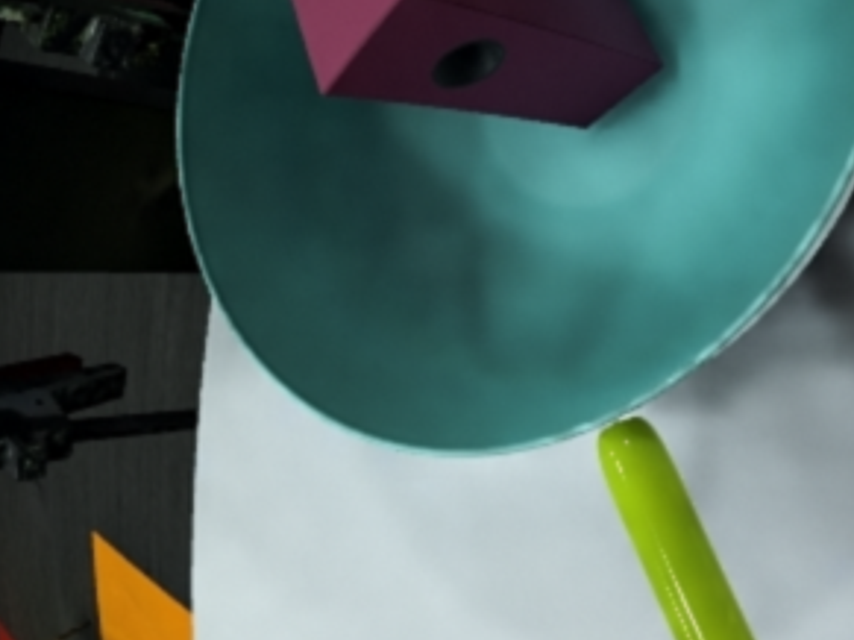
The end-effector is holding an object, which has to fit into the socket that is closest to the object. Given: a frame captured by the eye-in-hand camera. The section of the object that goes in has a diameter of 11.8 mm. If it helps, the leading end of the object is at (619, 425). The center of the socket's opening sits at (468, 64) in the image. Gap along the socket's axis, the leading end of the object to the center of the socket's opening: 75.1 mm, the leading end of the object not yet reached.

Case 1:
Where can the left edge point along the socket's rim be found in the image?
(437, 78)

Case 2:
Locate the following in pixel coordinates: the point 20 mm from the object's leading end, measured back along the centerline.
(668, 534)

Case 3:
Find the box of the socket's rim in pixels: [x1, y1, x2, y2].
[436, 42, 500, 85]

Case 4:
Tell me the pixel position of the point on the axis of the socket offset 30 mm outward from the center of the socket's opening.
(525, 191)

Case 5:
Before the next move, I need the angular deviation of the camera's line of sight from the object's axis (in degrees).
77

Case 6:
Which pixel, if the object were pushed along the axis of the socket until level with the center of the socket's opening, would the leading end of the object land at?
(460, 66)

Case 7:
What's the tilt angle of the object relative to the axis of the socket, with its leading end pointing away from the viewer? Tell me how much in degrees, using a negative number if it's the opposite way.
+9

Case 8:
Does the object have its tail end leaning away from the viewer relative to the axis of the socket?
no
